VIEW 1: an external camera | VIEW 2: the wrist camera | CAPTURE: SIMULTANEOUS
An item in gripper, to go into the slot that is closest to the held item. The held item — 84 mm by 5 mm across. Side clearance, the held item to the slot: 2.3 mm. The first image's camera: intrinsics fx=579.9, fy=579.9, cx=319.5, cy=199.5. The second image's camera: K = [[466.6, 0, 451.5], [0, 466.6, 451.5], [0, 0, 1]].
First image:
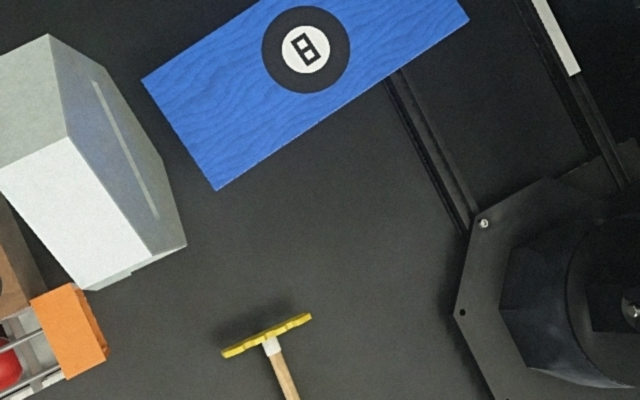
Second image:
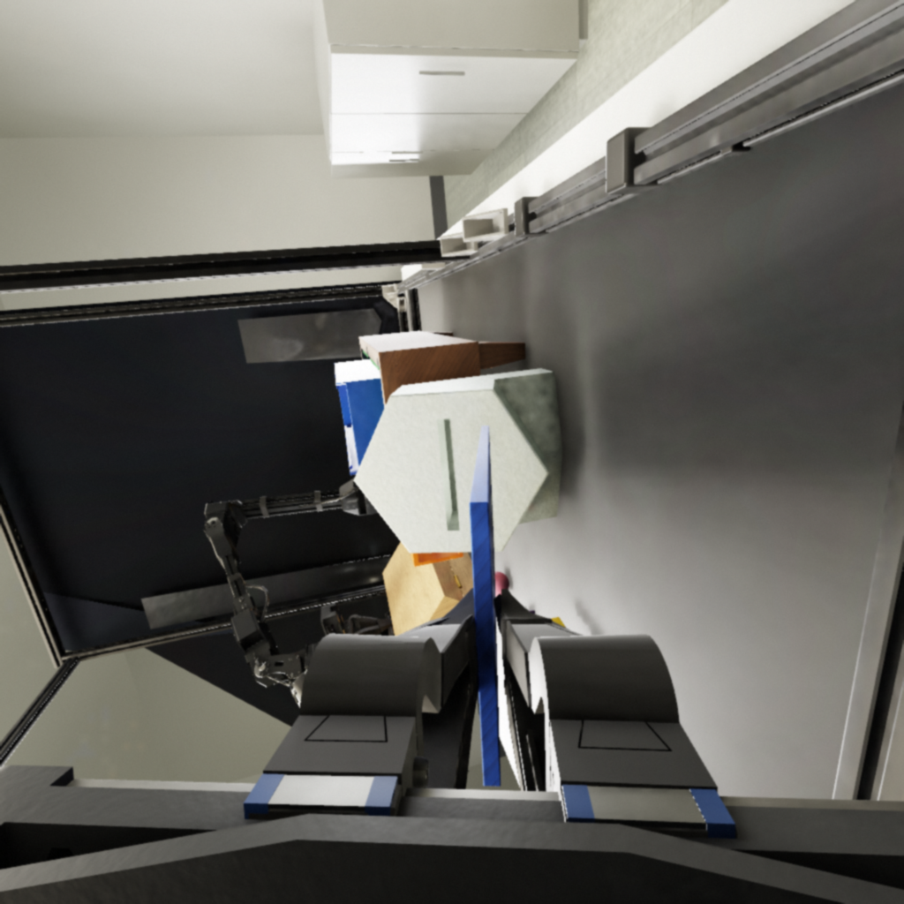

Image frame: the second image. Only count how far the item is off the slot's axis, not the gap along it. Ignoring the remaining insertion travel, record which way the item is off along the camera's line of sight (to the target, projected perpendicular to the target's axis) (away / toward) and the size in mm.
Toward, 8.9 mm
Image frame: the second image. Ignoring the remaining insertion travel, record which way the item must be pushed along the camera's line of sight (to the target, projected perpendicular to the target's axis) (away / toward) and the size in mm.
Away, 8.9 mm
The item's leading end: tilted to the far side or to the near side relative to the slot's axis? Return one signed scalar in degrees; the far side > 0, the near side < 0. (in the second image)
9
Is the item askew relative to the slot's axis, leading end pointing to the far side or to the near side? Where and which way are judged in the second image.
Far side
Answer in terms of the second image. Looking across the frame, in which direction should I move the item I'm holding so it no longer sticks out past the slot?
To the left.
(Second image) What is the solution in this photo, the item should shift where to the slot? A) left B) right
A
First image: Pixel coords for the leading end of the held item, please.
[178, 135]
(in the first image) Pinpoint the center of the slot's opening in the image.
[126, 150]
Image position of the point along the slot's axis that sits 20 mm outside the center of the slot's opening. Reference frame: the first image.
[157, 135]
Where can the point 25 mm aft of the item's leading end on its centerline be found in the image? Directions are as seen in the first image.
[211, 113]
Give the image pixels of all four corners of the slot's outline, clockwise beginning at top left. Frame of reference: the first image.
[90, 79], [96, 82], [161, 219], [156, 219]
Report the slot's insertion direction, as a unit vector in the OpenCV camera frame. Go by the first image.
[-0.90, 0.43, 0.01]
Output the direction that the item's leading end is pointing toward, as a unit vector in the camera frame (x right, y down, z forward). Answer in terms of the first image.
[-0.83, 0.56, -0.03]
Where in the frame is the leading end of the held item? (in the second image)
[488, 486]
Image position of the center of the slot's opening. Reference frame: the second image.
[448, 476]
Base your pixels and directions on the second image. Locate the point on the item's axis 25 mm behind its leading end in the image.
[487, 496]
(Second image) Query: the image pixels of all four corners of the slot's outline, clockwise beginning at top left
[436, 419], [449, 418], [459, 530], [447, 530]
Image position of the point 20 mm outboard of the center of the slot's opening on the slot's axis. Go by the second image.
[445, 487]
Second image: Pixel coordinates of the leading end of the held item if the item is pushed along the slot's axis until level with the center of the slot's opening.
[489, 473]
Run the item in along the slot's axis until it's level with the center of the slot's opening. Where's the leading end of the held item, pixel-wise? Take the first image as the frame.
[142, 153]
